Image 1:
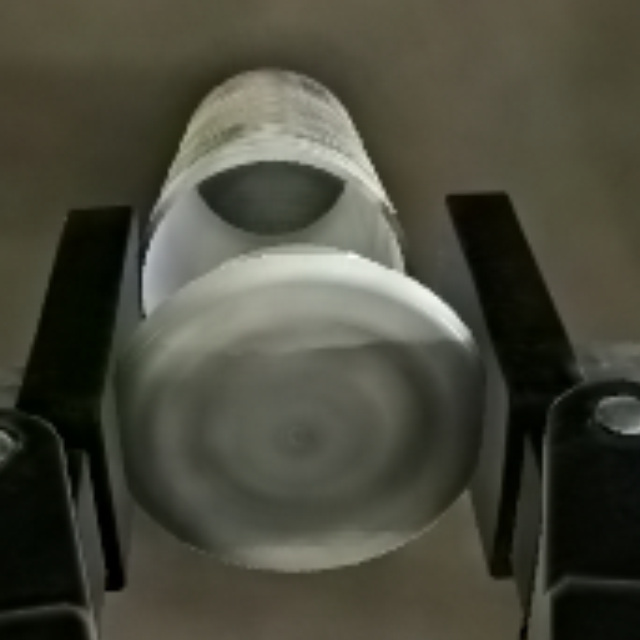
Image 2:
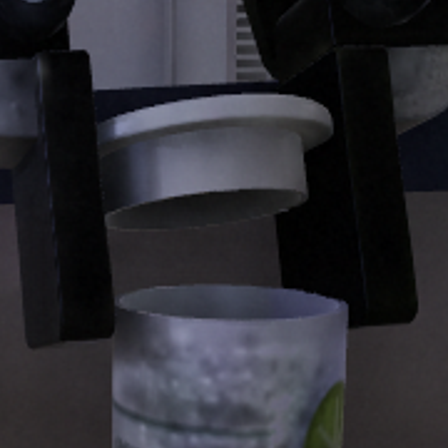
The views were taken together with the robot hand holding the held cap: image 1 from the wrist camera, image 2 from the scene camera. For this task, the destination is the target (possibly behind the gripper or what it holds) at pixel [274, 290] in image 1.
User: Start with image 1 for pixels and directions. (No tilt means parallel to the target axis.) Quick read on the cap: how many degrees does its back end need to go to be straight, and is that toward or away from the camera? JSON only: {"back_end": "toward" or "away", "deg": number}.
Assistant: {"back_end": "toward", "deg": 15}
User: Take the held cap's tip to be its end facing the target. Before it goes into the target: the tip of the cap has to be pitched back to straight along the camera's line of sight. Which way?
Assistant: Away from the lens
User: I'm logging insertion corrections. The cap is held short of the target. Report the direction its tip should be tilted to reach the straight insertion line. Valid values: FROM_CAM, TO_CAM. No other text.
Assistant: FROM_CAM
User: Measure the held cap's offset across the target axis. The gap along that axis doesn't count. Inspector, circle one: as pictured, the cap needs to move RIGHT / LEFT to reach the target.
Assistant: Left
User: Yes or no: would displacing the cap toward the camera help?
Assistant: Yes
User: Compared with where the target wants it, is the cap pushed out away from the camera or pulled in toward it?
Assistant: Pushed out
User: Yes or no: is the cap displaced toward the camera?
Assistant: No
